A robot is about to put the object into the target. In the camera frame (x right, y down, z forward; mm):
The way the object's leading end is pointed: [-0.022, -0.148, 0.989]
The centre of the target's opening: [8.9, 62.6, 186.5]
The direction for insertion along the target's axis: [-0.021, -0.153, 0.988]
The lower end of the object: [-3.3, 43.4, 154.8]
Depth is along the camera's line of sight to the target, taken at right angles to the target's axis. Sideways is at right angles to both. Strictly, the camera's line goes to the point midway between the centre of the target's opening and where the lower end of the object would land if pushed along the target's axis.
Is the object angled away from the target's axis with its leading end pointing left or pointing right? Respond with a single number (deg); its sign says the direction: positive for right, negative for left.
0
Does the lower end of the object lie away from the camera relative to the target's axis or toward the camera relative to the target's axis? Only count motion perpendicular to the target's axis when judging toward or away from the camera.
toward
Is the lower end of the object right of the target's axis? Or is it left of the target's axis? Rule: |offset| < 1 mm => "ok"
left
